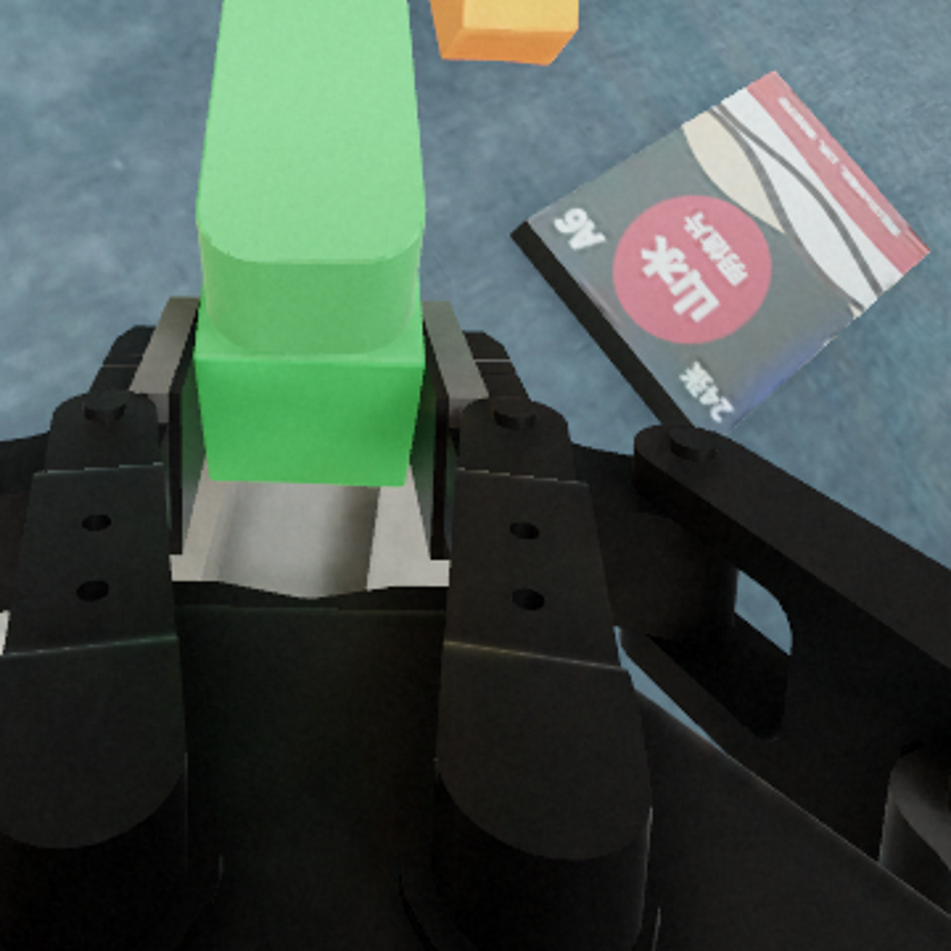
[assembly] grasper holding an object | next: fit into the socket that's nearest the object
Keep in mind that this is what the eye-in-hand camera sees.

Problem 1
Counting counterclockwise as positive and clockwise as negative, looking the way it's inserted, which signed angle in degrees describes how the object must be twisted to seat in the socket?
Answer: -9.2°
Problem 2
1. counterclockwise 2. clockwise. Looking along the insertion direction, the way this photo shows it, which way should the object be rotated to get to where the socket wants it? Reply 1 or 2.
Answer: 2
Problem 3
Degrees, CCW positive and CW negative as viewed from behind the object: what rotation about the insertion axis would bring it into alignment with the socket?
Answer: -9.2°
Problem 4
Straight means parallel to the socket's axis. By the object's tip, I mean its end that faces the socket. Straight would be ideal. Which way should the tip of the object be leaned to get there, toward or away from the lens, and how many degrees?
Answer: Toward the lens, 4.9°
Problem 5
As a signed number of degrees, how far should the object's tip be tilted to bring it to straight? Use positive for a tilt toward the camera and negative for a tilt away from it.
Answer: +4.9°
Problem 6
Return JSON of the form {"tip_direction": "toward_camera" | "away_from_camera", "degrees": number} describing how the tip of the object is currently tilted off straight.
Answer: {"tip_direction": "away_from_camera", "degrees": 4.9}
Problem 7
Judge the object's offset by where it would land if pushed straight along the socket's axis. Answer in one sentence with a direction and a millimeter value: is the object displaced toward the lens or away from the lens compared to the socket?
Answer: It is displaced 13.0 mm toward the lens.
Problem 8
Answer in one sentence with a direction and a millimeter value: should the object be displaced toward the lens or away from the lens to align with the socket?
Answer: It should be displaced 13.0 mm away from the lens.
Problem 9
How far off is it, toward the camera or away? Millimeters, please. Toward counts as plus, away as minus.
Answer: +13.0 mm
